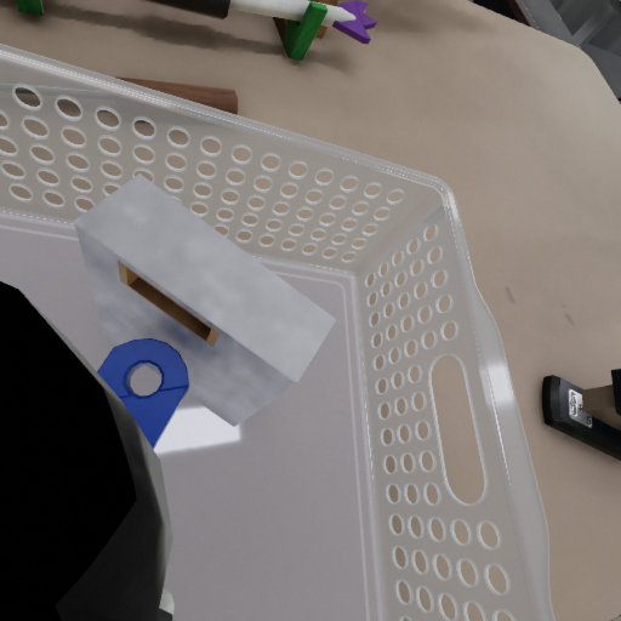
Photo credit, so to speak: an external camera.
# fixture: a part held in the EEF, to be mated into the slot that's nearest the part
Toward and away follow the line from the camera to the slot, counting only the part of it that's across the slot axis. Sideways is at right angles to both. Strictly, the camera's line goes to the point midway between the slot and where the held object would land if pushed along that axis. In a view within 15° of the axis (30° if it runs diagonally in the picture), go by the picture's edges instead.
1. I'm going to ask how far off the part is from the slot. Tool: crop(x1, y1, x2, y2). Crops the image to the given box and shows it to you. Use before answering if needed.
crop(40, 250, 250, 460)
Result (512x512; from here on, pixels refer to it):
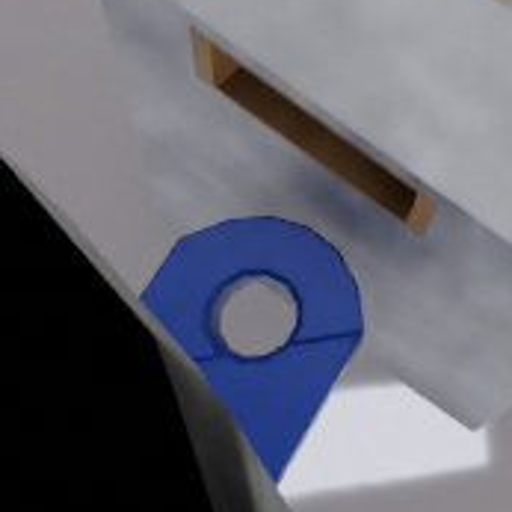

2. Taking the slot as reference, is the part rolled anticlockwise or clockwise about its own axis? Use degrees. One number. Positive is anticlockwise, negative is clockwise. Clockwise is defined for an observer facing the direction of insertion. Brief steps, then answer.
Across its leading end, its midline runs from x=276, y=211 to x=353, y=255
Matched to the slot, that would run from x=276, y=210 to x=353, y=255
So it's rolled about 1° anticlockwise
Final answer: 1

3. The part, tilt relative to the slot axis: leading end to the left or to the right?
Left

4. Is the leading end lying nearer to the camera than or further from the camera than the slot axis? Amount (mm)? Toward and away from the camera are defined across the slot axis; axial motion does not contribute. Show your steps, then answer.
Leading end at x=315, y=233, slot at x=312, y=137
Gap along the axis ≈ 3.4 mm
Pushed straight in, it lands at x=332, y=213
Its miss has a component of 45.8 px further from the camera
Scale that way ≈ 2.78 px/mm
Offset = 45.8 / 2.78 = 16.5 mm
Final answer: Further, 16.5 mm

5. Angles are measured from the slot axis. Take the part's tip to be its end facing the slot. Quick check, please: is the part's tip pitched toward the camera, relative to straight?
Yes

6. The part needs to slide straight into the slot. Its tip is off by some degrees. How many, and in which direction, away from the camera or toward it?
11 degrees, toward the camera.

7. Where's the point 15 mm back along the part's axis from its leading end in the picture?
x=242, y=339

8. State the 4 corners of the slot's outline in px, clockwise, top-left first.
x=210, y=43, x=418, y=192, x=405, y=223, x=213, y=85

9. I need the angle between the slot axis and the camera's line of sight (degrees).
70°

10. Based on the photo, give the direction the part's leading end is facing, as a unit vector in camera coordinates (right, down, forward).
[0.46, -0.82, 0.34]

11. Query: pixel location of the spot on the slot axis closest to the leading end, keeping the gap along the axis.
x=292, y=159
